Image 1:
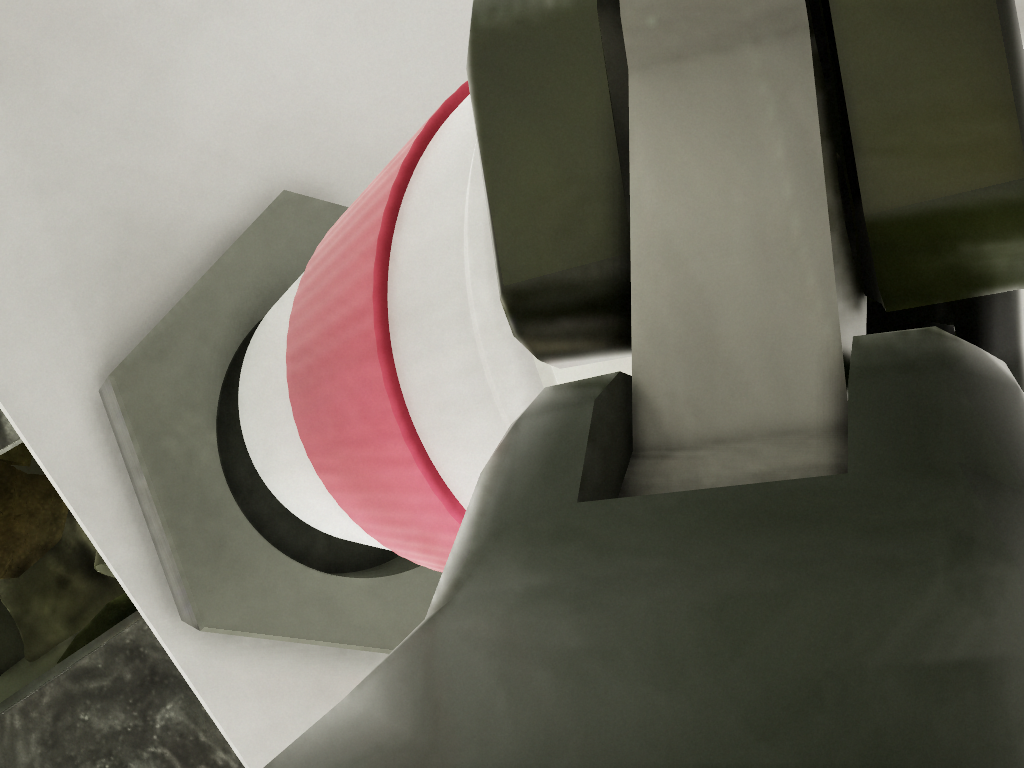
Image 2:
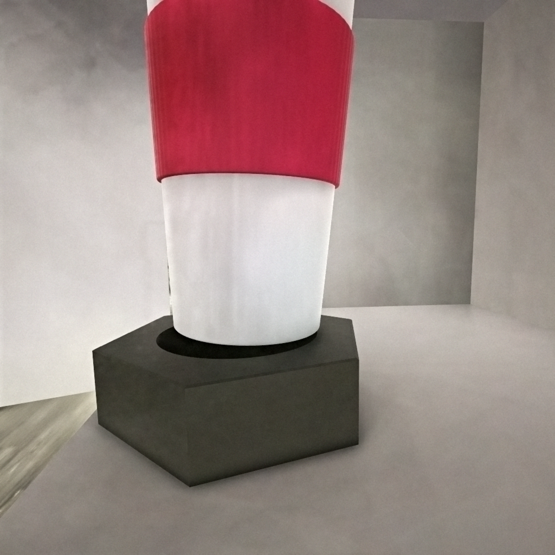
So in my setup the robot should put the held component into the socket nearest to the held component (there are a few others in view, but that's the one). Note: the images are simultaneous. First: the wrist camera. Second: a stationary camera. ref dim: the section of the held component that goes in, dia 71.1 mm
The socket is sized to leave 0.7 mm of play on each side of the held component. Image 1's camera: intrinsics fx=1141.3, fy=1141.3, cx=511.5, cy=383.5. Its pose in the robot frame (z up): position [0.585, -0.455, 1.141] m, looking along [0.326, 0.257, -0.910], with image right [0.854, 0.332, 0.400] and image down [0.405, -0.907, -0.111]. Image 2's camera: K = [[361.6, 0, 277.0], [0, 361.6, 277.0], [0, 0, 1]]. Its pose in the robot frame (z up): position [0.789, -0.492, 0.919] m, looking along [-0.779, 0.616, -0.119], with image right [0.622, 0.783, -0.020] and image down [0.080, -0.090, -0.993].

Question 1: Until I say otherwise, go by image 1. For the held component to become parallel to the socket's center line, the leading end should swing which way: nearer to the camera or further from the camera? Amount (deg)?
Further, 3°
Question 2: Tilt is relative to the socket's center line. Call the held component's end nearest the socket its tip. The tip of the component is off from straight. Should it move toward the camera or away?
away
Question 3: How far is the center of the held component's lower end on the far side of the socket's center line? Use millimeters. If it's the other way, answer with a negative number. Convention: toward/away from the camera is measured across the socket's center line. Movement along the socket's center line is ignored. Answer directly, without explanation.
3.1
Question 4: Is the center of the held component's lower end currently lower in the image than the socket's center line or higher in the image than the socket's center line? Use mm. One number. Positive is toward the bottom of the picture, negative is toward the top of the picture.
-5.1
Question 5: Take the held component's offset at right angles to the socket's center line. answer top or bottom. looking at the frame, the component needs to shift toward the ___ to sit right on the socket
bottom
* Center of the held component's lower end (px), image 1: (377, 402)
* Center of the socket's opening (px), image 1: (368, 426)
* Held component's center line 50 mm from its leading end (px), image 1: (460, 376)
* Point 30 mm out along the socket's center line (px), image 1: (407, 416)
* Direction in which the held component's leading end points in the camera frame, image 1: [-0.44, 0.12, 0.89]
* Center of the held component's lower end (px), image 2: (247, 323)
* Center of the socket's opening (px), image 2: (238, 332)
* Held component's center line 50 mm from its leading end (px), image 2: (249, 216)
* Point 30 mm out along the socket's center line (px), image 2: (236, 267)
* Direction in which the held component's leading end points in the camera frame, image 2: [-0.02, 0.99, 0.13]
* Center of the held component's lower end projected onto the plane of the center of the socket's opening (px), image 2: (248, 329)
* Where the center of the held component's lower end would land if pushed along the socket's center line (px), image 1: (374, 403)
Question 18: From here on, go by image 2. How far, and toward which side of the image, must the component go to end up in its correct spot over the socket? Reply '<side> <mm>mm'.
left 4.5mm
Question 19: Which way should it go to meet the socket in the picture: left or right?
Left
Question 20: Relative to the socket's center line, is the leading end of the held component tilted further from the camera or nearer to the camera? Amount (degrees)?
Further, 1°
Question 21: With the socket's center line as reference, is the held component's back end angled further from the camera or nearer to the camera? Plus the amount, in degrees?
Nearer, 1°
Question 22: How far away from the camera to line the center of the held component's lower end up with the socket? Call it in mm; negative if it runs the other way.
-3.9
